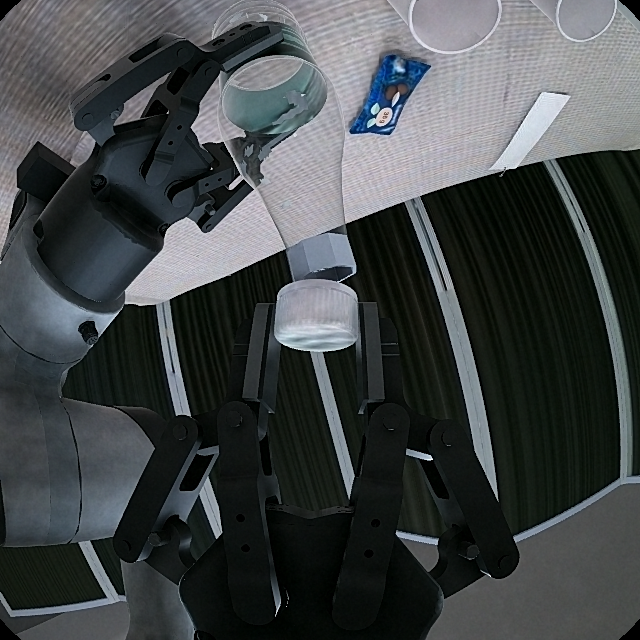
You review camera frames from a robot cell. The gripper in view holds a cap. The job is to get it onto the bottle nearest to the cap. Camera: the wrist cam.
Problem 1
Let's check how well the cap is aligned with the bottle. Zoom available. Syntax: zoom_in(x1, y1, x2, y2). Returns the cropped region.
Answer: zoom_in(250, 210, 400, 360)
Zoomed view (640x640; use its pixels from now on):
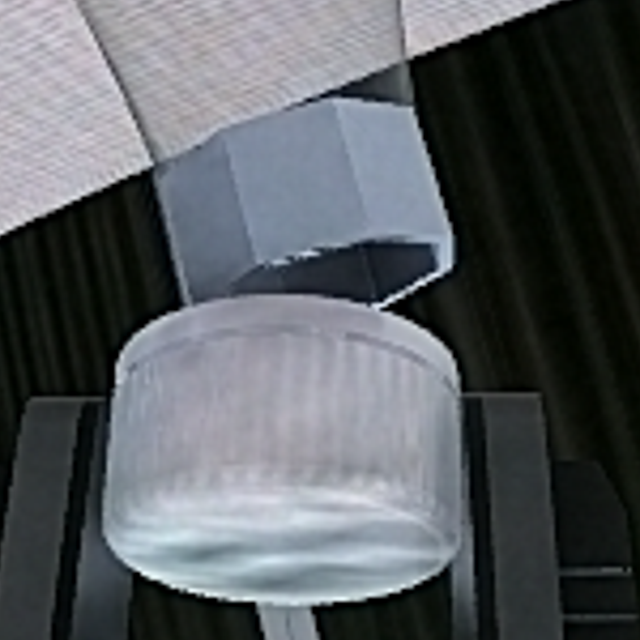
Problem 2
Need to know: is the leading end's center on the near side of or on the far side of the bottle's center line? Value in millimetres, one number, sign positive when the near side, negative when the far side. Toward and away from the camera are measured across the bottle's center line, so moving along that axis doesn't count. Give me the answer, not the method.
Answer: 1
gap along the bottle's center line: 8 mm
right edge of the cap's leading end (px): (458, 373)
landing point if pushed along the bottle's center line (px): (266, 302)
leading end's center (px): (287, 380)
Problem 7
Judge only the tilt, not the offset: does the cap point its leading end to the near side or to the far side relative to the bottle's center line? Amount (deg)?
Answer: 15.7° to the far side
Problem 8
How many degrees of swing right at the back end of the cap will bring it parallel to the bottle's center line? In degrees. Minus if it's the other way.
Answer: 13.9
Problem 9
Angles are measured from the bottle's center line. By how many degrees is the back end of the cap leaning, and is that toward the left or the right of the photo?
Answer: 13.9°, toward the left.
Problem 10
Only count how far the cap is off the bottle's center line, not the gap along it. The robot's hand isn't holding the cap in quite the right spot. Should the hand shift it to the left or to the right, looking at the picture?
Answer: It should shift it to the right.
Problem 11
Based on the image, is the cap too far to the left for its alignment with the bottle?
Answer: Yes
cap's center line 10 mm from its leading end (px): (284, 481)
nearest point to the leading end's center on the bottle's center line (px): (348, 366)
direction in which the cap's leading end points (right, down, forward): [0.02, -0.92, 0.39]
